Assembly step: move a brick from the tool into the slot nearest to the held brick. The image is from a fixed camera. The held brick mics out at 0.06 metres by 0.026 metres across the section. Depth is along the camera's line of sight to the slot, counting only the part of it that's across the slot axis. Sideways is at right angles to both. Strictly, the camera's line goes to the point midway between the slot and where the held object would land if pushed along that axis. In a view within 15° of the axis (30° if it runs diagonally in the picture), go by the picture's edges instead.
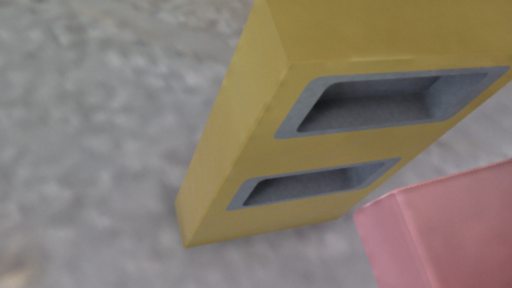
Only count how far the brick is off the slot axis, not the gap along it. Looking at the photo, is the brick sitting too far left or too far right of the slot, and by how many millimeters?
Too far right, 4.9 mm

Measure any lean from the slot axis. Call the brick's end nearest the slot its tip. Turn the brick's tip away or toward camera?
away

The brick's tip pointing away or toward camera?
toward

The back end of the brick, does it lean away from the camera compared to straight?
Yes
